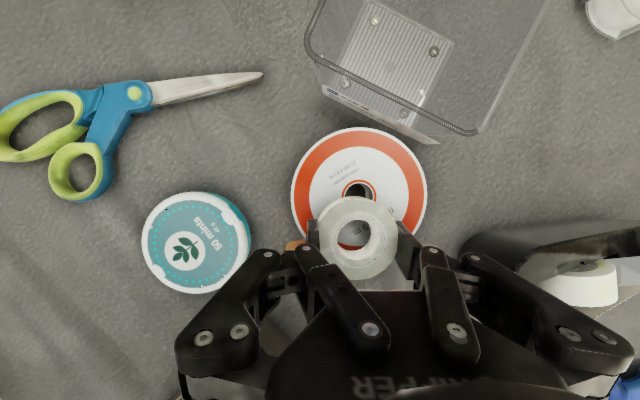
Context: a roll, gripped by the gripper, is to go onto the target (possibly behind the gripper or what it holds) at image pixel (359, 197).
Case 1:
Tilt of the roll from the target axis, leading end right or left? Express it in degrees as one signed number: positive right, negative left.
-0.4
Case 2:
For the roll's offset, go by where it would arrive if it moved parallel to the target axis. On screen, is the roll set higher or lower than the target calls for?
lower
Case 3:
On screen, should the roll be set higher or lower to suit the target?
higher
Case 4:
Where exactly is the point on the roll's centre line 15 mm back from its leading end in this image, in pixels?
(359, 237)
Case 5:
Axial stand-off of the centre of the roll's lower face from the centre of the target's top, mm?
Hard to tell when looking along the axis: about 0 to 12 mm. A look from the side would help.
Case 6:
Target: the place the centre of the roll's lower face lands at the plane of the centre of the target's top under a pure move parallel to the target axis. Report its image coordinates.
(353, 230)
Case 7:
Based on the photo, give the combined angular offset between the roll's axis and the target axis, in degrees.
1.0°
